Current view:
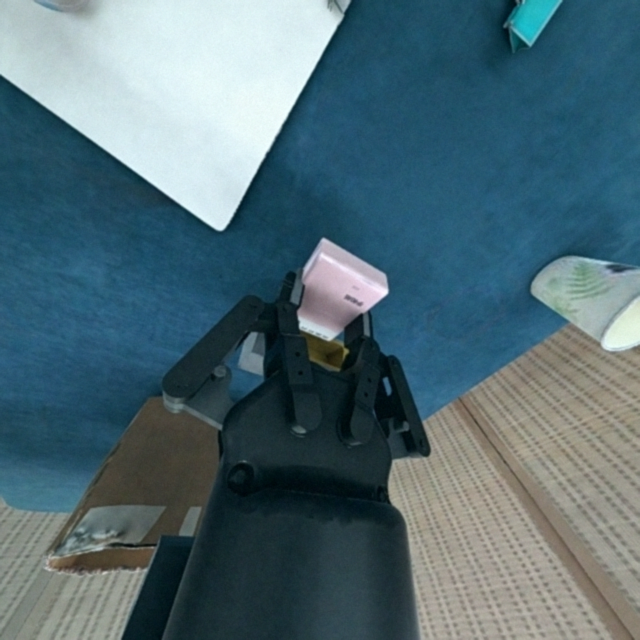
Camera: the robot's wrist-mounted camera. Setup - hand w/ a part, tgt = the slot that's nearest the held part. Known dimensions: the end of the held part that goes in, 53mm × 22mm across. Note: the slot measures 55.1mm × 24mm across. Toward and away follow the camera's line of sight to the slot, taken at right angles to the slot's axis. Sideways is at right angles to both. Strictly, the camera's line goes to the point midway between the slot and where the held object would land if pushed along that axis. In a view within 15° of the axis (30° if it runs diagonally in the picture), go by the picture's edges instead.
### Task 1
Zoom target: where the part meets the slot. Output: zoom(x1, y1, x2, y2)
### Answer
zoom(260, 220, 430, 390)
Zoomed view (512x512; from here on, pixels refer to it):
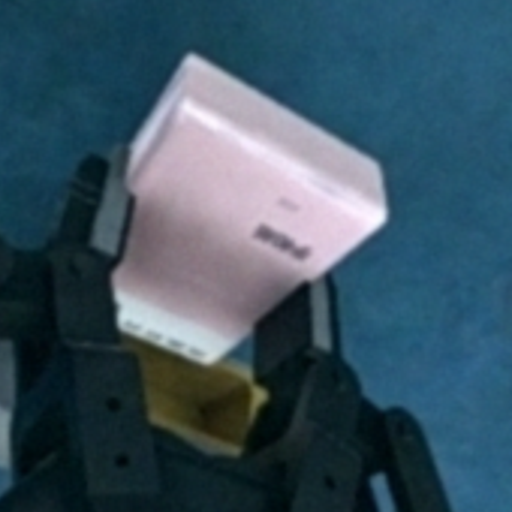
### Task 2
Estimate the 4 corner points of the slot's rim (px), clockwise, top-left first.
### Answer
(104, 315), (252, 382), (249, 451), (88, 388)
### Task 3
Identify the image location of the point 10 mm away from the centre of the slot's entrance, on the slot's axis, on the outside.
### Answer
(197, 372)
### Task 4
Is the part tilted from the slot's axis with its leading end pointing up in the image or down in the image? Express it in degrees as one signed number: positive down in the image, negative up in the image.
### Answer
6
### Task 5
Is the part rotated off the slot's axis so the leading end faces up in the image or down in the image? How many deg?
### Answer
down, 6°
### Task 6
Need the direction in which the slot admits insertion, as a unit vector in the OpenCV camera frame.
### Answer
[-0.55, 0.44, 0.71]
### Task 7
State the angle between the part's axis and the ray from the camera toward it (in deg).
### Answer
43°
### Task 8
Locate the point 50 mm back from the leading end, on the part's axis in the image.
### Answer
(230, 204)
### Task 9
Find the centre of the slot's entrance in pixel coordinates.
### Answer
(178, 384)
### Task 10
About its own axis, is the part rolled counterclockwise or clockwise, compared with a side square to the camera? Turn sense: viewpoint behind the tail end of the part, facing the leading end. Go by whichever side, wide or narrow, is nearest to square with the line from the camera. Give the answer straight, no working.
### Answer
counterclockwise
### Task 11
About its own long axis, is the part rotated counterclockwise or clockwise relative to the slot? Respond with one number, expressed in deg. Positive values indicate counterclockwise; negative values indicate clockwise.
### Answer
-2
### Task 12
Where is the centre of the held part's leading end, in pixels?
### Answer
(138, 310)
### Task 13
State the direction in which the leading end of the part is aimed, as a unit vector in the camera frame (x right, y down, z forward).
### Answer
[-0.49, 0.52, 0.70]
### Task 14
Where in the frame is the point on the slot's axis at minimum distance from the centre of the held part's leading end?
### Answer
(185, 380)
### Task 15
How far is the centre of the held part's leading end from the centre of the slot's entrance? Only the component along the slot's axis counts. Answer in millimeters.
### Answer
3.5 mm
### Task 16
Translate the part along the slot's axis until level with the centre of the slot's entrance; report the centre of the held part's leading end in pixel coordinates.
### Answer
(132, 315)
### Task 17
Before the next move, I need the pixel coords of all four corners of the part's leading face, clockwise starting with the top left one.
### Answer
(67, 251), (213, 316), (208, 369), (51, 304)
